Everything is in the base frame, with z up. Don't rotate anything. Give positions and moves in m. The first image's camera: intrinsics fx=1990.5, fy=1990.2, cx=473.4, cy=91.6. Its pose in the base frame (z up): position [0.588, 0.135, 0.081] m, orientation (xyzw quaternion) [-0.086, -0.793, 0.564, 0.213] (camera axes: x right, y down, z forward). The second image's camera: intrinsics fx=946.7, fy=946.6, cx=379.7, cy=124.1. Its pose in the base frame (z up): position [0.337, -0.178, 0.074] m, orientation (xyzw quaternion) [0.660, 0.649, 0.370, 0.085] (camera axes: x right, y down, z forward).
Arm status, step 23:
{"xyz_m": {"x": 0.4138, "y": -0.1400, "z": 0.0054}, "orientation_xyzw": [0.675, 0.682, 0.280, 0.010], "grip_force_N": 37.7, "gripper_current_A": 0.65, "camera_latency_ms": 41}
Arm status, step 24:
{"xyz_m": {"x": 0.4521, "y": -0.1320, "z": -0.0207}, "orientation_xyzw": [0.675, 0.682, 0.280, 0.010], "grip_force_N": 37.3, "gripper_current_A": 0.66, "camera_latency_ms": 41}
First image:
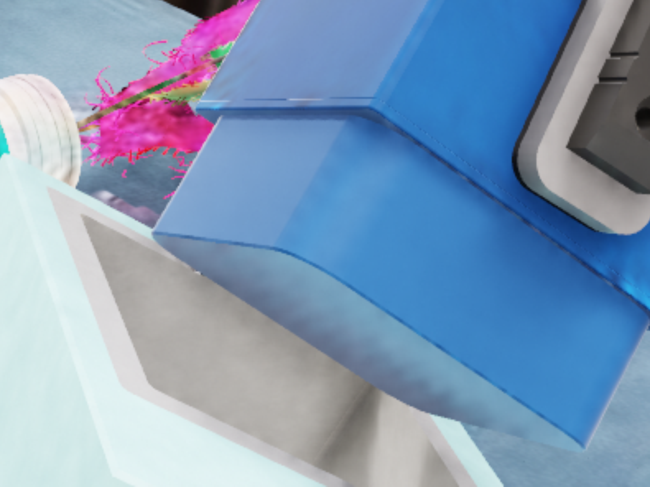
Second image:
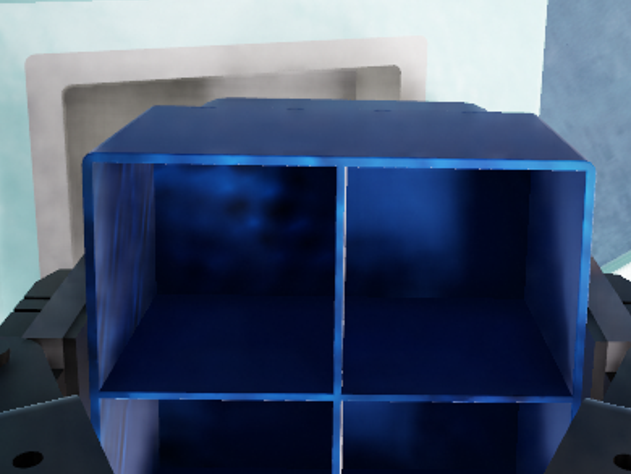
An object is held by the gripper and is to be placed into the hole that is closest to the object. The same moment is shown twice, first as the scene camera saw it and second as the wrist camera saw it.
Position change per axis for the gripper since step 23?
{"x": 0.0383, "y": 0.0080, "z": -0.0261}

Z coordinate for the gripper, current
-0.0207

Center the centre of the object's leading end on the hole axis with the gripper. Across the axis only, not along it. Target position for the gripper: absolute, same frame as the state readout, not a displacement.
{"x": 0.4511, "y": -0.1470, "z": -0.0211}

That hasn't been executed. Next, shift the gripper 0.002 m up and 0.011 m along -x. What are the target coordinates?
{"x": 0.4411, "y": -0.1320, "z": -0.0187}

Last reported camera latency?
41 ms
